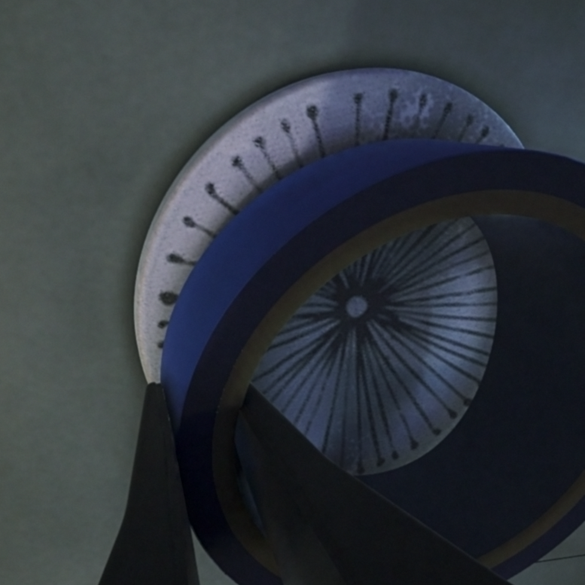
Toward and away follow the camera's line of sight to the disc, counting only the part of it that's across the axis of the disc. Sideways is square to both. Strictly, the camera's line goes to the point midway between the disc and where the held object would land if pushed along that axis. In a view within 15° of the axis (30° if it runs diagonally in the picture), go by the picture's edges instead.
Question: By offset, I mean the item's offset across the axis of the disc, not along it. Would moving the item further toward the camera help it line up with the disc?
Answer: Yes
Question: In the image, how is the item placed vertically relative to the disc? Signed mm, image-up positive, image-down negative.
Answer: -6.3 mm
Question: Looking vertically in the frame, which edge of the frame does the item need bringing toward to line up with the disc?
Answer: The top edge
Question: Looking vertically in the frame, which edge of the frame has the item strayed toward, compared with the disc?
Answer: The bottom edge
